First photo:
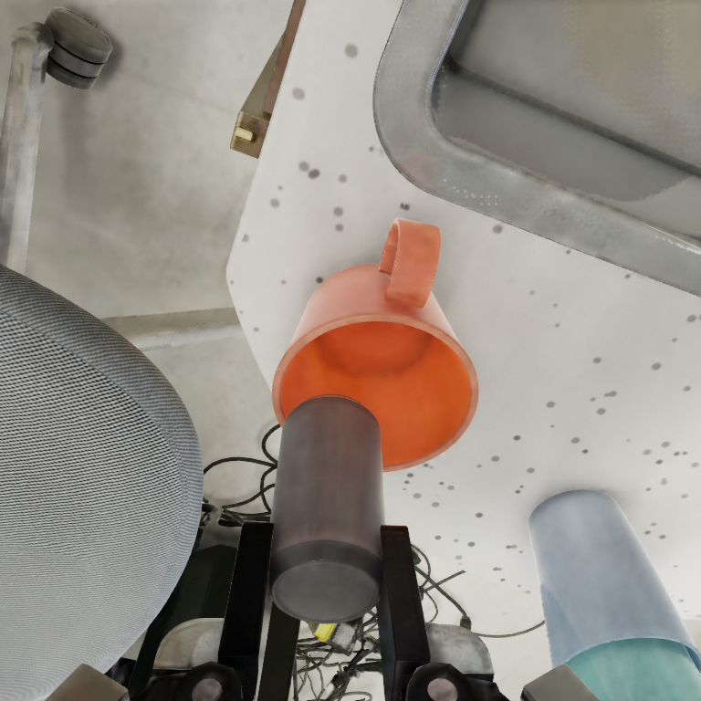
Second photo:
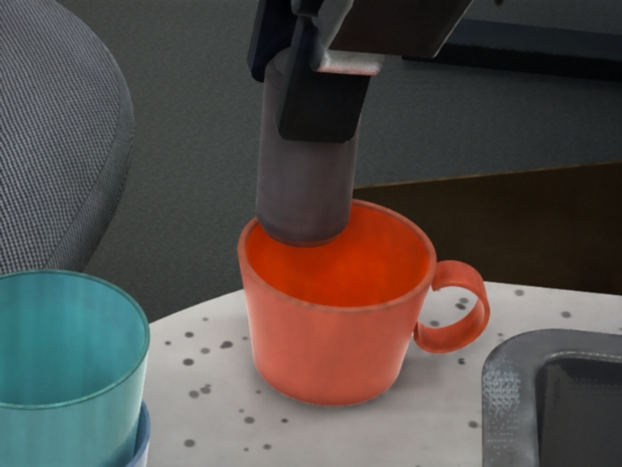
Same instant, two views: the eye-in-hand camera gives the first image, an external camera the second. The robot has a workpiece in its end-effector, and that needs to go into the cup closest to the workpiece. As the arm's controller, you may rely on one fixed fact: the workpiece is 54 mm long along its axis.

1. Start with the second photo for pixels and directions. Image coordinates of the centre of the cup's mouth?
[337, 250]

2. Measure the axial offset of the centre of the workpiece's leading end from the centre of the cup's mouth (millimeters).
1.8

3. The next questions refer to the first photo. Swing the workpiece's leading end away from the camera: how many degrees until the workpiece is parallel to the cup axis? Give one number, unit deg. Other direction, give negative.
0

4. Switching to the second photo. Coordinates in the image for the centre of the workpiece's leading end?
[301, 224]

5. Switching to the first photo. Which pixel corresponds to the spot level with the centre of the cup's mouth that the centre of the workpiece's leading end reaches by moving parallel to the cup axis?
[332, 421]

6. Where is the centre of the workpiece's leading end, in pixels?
[331, 425]

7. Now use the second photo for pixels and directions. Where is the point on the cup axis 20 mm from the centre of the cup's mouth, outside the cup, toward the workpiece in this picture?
[343, 192]

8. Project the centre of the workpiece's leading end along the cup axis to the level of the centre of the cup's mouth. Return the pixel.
[301, 229]

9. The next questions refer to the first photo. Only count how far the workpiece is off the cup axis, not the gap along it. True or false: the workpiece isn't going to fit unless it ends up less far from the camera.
True

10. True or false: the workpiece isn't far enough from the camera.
False

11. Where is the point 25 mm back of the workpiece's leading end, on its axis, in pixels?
[329, 492]

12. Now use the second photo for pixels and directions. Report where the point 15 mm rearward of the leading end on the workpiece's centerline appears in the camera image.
[305, 182]

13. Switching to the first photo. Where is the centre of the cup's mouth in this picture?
[375, 401]

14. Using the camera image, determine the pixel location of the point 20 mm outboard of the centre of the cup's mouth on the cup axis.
[377, 452]
